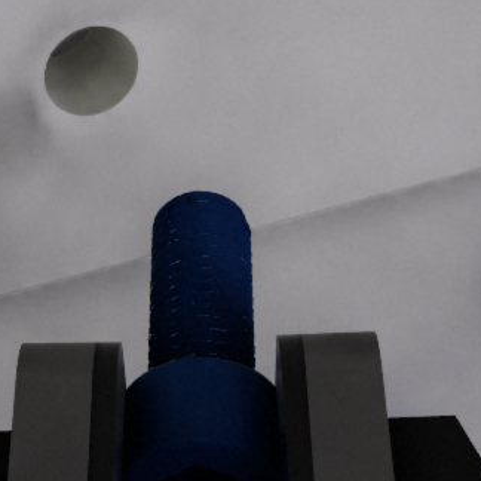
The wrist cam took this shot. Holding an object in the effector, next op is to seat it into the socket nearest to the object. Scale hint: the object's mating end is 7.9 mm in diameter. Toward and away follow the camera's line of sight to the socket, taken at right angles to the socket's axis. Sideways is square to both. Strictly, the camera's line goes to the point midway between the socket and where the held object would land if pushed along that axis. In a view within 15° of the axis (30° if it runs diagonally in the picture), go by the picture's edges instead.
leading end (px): [201, 228]
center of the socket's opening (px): [92, 72]
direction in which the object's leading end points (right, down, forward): [-0.01, -0.60, 0.80]
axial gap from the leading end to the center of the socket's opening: 0.027 m
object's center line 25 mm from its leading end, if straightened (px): [333, 403]
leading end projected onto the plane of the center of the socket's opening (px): [95, 87]
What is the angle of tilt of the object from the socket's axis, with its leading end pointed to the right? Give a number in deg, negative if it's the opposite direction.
24
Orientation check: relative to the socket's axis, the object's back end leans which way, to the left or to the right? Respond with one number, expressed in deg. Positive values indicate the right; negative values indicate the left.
-24
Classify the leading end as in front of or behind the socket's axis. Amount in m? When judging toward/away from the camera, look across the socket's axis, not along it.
behind, 0.002 m
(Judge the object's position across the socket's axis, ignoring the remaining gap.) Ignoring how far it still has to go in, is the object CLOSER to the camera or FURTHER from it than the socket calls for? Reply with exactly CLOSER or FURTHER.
FURTHER
